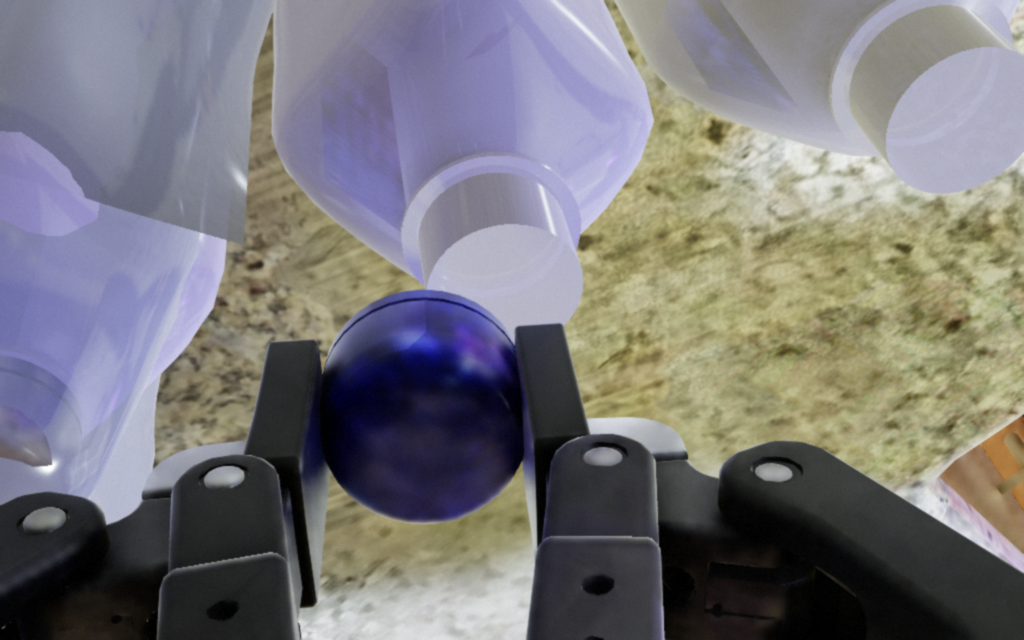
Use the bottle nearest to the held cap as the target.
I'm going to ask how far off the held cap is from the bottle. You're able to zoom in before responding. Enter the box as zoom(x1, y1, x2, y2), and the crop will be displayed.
zoom(200, 10, 830, 640)
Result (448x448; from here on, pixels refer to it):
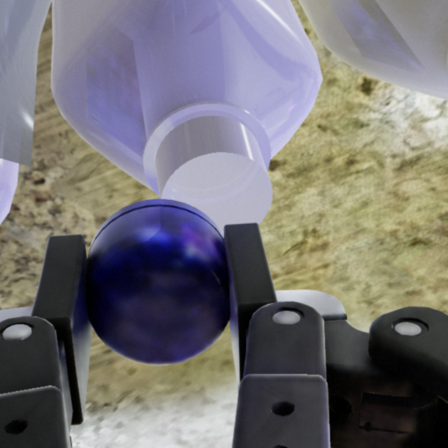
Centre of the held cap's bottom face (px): (159, 264)
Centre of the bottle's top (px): (217, 200)
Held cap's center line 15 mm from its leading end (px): (159, 297)
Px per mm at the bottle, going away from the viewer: 3.5
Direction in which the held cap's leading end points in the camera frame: [-0.07, -0.40, 0.91]
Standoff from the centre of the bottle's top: 16.2 mm
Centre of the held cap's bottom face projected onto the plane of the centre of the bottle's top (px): (153, 219)
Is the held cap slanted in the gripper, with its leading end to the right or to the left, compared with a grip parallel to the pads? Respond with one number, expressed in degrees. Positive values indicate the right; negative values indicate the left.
-0.2
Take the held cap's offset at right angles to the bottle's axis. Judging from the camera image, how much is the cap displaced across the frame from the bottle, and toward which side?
15.2 mm toward the left
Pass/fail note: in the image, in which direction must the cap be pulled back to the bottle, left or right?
Right
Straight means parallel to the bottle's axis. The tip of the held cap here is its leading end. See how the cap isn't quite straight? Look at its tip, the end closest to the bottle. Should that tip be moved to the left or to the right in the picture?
Left
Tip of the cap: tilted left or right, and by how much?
Right by 1.9°
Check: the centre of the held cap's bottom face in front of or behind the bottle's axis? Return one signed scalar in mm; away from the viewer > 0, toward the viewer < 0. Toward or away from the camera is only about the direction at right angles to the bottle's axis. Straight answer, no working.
2.3
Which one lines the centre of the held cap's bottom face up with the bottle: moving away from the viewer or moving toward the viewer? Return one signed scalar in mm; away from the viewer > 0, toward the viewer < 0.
-2.3
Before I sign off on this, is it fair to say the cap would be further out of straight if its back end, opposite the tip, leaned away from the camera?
No
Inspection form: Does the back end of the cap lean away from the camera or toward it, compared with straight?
The back end leans 13.6° toward the camera.
